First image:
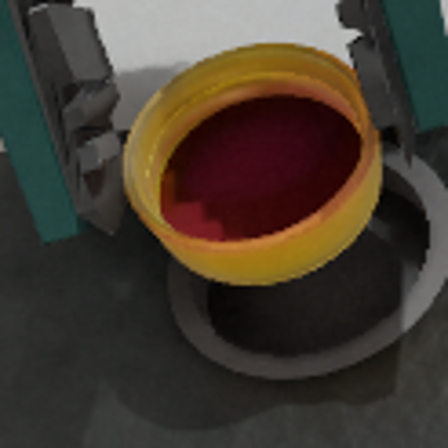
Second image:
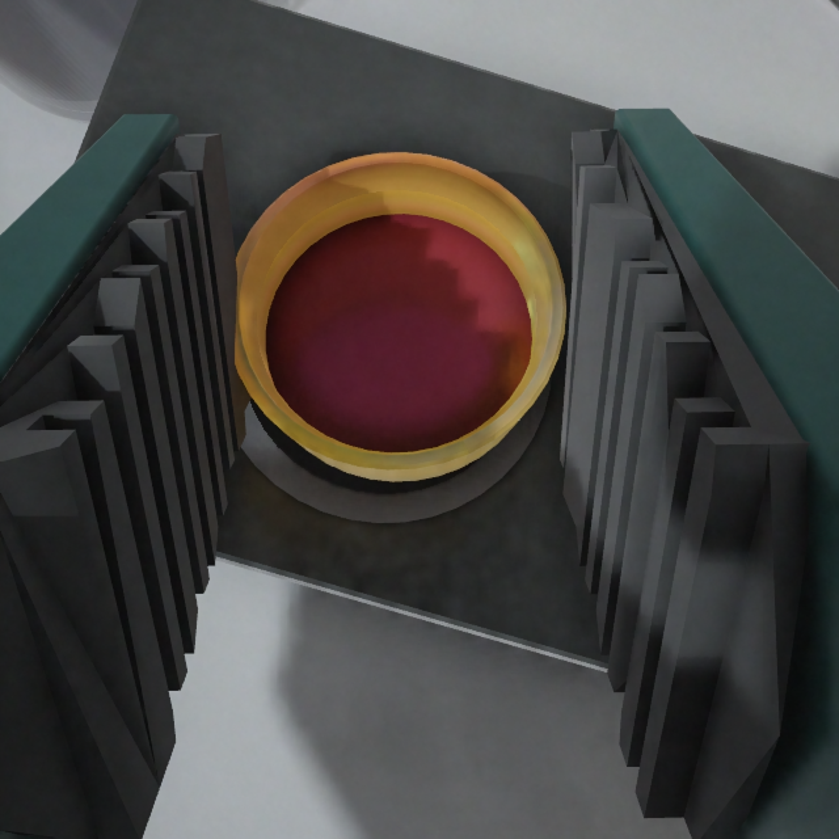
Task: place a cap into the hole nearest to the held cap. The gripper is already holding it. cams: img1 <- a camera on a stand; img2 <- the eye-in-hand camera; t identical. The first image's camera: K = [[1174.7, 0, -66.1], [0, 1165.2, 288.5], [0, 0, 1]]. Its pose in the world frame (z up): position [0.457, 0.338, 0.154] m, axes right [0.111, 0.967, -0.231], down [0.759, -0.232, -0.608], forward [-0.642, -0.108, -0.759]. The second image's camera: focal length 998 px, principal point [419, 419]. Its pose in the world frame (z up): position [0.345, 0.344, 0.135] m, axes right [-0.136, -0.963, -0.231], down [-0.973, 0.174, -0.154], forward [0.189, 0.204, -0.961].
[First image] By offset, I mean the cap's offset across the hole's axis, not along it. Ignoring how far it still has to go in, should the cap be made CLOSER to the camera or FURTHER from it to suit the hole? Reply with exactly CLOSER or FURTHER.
CLOSER
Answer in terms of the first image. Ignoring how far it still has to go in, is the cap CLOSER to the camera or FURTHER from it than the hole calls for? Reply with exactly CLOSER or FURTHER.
FURTHER
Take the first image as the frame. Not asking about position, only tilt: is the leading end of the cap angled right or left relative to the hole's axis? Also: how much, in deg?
5 degrees left
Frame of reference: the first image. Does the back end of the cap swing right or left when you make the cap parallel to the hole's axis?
Left
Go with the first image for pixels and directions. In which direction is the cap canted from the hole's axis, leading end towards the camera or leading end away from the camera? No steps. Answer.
Away
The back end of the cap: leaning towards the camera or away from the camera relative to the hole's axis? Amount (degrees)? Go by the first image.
5 degrees towards
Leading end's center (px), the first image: [265, 192]
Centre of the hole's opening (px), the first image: [302, 250]
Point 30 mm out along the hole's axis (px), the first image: [207, 93]
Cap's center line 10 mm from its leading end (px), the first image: [244, 142]
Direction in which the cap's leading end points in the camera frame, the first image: [0.44, 0.47, 0.76]
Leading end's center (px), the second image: [399, 346]
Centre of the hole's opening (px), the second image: [385, 352]
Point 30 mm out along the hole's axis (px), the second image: [410, 236]
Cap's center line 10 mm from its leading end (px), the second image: [395, 303]
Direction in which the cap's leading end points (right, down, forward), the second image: [0.01, 0.27, 0.96]
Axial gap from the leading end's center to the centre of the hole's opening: 9.8 mm
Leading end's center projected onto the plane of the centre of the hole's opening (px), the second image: [392, 373]
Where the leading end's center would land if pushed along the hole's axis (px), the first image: [293, 238]
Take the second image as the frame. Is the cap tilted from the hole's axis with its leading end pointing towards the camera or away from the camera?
Towards
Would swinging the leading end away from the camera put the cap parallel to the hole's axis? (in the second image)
Yes
